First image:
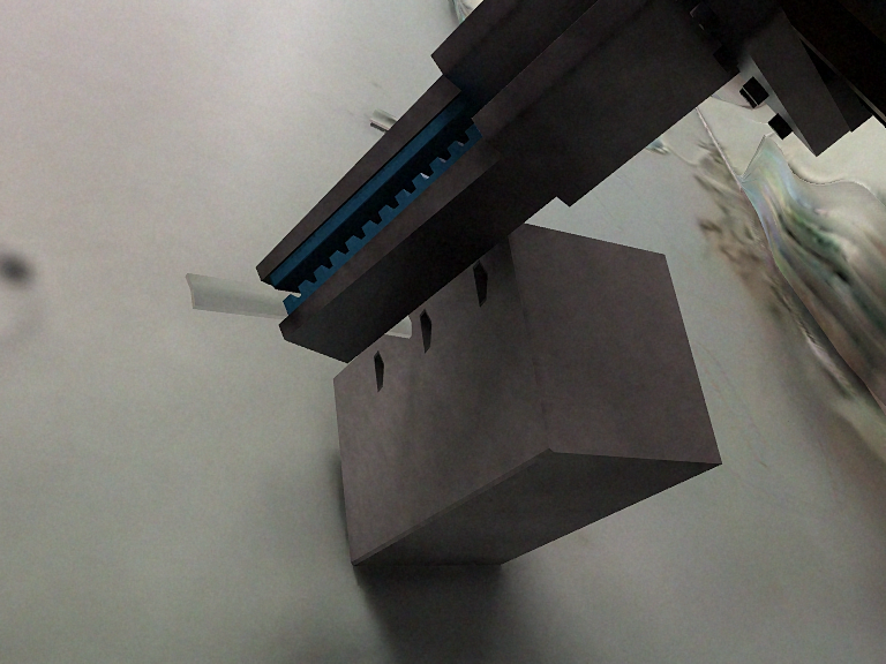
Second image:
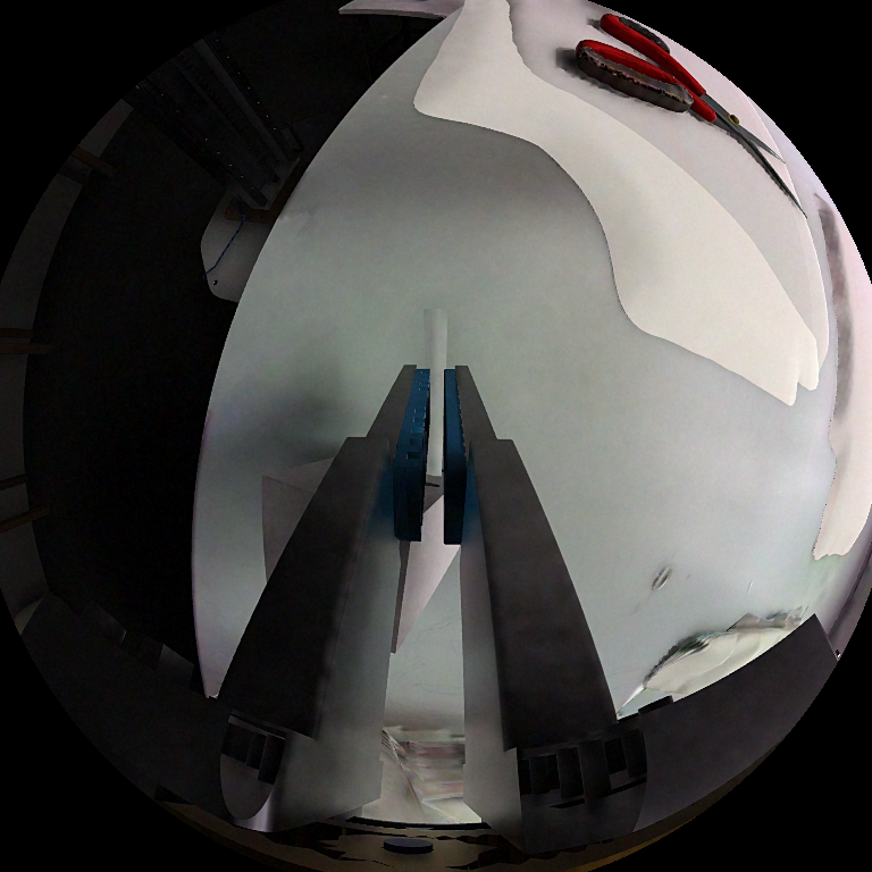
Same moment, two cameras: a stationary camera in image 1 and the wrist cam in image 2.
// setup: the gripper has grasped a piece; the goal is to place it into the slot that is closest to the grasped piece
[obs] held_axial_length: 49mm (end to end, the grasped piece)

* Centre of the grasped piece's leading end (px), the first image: (409, 325)
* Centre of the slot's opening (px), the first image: (426, 329)
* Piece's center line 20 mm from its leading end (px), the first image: (329, 312)
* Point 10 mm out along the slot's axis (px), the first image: (382, 322)
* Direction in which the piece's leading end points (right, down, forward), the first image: [0.72, 0.12, 0.68]
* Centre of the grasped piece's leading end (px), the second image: (433, 475)
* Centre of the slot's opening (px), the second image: (425, 483)
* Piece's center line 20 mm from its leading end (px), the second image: (433, 410)
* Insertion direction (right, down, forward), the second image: [-0.15, 0.98, 0.13]
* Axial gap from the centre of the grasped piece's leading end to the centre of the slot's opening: 3 mm
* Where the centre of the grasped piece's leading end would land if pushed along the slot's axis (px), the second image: (432, 483)
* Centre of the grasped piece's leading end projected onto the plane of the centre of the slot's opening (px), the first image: (420, 327)
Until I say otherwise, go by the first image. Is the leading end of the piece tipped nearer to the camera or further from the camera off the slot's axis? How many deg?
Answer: Further, 12°
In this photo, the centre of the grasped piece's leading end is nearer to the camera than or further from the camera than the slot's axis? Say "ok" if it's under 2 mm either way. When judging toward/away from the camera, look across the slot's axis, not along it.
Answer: Further
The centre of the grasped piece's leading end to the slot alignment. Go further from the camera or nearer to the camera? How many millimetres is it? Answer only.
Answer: Nearer, 3 mm
